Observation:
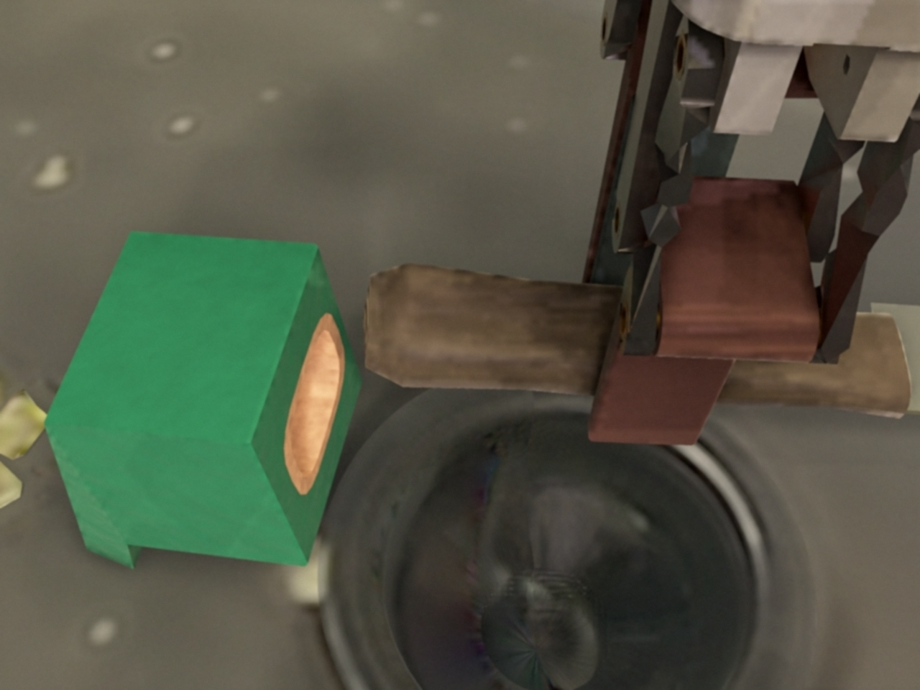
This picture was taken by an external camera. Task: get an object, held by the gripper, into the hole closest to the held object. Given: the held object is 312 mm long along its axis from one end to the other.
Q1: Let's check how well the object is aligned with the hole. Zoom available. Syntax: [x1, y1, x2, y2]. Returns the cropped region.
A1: [230, 50, 710, 530]
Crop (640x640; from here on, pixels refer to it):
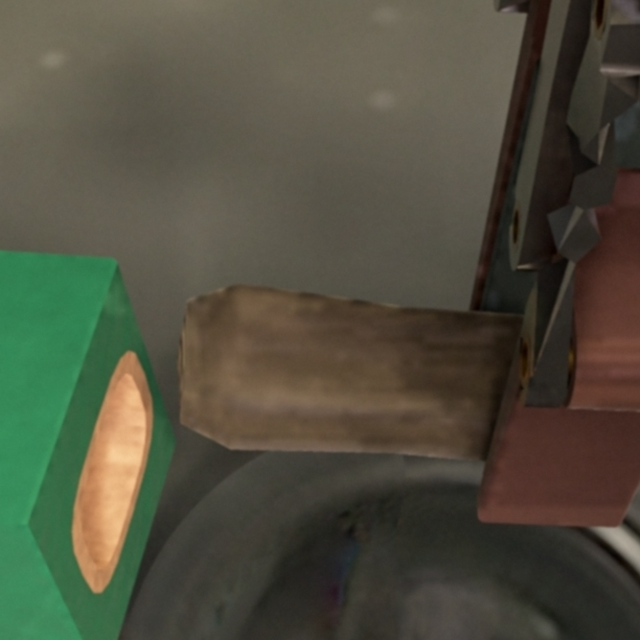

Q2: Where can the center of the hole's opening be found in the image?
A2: [114, 470]

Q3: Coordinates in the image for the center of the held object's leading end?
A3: [176, 359]

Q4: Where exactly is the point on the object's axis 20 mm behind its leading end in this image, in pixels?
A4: [312, 371]

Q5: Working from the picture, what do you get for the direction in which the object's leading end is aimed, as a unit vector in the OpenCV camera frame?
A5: [-0.99, -0.08, -0.09]

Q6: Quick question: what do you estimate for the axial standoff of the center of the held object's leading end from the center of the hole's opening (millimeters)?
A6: 8

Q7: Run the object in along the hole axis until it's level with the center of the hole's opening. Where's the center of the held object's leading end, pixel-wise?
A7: [125, 355]

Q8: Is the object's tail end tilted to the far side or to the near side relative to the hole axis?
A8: far side

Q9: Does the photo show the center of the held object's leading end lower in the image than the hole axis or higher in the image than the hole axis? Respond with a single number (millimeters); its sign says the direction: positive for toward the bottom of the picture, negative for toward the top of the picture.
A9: -17

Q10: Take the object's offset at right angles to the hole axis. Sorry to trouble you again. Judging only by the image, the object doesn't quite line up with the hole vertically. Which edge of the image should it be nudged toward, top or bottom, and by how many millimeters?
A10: Bottom, 17 mm
